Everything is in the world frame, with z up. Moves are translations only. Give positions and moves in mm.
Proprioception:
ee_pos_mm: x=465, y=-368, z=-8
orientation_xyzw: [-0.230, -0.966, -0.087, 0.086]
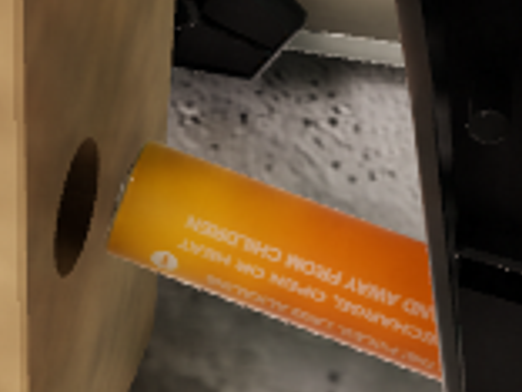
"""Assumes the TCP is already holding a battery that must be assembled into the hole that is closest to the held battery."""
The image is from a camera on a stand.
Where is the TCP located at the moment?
x=465, y=-368, z=-8

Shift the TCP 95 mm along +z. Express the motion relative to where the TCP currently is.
x=0, y=0, z=95
